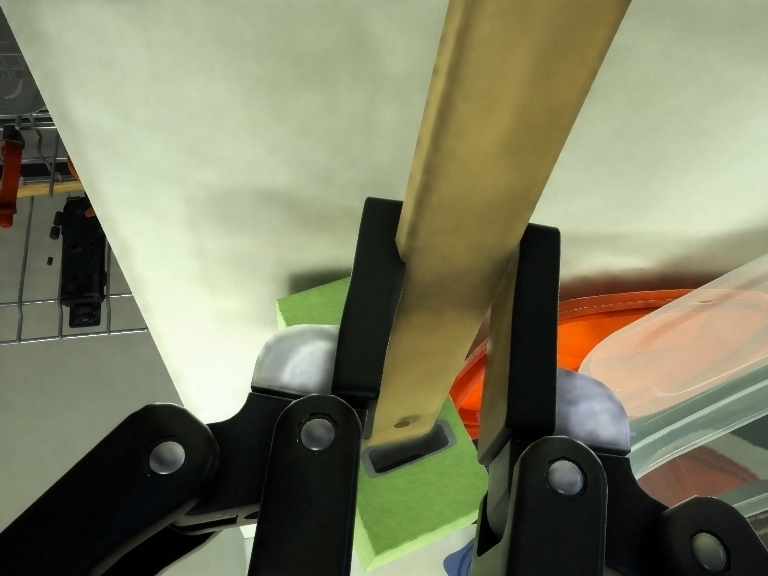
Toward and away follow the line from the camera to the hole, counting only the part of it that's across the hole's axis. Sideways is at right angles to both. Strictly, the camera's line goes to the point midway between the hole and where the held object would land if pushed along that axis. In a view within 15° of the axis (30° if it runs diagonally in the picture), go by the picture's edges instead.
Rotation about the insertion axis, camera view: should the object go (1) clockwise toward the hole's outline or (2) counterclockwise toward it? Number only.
2

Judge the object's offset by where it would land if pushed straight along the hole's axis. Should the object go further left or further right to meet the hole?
right
